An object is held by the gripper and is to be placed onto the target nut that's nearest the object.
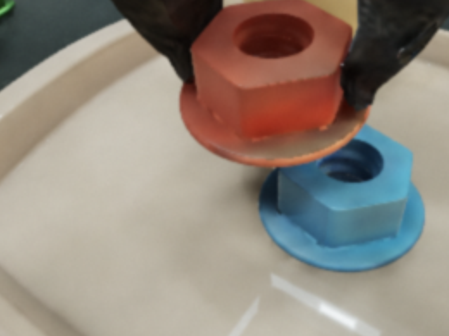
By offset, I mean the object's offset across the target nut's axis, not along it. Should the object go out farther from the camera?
No
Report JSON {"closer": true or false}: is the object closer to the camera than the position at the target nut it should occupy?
{"closer": false}
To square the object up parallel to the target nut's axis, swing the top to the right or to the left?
Right
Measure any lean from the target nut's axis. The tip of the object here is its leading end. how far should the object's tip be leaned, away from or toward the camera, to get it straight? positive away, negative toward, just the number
-10°
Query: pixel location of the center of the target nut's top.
[349, 158]
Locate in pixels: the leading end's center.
[275, 95]
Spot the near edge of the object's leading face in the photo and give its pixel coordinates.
[262, 170]
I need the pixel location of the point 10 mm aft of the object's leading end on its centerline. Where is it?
[273, 50]
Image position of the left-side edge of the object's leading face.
[184, 90]
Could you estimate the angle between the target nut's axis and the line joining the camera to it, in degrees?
51
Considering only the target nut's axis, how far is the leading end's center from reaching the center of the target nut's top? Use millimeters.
10.3 mm
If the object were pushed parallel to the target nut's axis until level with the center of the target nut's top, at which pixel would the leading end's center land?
[274, 141]
